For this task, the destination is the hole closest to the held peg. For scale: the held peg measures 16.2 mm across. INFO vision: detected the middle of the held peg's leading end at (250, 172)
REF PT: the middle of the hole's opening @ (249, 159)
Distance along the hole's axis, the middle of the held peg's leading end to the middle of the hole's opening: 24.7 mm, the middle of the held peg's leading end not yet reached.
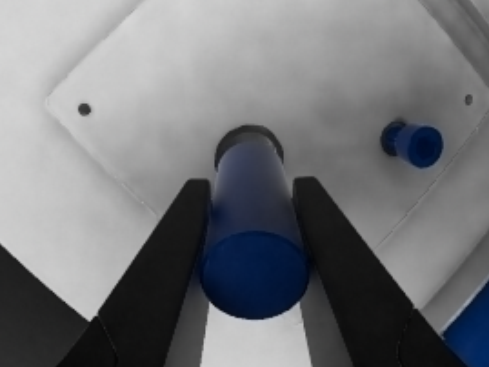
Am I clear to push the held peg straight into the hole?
Not yet. Swing the held peg's rear end 10 degrees to the right and 6 degrees toward the top of the picture, pivoting on its leading end. Move the held peg 4.2 mm to the right and 2.2 mm toward the bottom of the picture. Then guide it straight in.
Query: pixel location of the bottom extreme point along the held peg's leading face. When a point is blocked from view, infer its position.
(250, 202)
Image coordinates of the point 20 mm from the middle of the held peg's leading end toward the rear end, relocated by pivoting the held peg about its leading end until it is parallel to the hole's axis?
(268, 194)
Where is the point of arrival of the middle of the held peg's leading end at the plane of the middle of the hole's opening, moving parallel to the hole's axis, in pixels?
(235, 153)
